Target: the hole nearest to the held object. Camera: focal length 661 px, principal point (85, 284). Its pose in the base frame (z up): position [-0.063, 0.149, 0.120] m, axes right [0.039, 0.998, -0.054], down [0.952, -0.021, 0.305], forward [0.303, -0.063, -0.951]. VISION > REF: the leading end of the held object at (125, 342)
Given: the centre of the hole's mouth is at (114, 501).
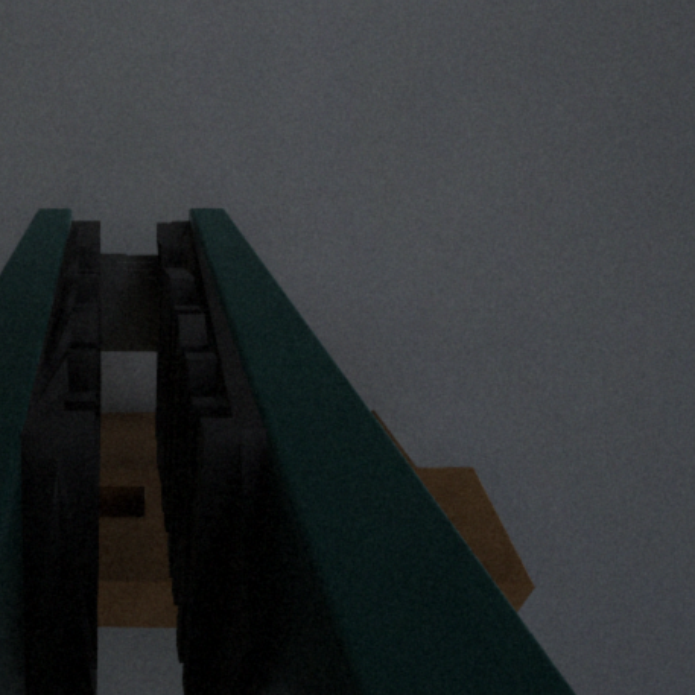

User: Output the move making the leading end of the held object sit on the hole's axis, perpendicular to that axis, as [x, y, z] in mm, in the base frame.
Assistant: [0.7, -2.4, 2.0]
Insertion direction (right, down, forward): [0.06, 0.79, 0.61]
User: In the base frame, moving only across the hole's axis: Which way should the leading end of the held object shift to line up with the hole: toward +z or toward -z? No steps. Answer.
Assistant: +z
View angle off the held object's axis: 60.3°
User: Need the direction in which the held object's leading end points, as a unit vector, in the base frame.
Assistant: [0.99, -0.03, -0.12]
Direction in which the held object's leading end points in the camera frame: [0.02, 0.91, 0.42]
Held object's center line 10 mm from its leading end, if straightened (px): (124, 282)
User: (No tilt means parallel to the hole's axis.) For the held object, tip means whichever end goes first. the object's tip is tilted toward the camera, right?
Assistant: yes
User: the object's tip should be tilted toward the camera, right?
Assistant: no
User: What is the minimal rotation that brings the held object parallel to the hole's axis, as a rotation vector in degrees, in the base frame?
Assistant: [1, 13, 2]
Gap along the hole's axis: 32.7 mm
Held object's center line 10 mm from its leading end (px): (126, 273)
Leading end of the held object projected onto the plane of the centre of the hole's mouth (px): (129, 489)
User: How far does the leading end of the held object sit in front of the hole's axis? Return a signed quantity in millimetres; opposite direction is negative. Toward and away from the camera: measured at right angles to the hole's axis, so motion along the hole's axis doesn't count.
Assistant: -2.1
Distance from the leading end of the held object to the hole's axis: 3.2 mm
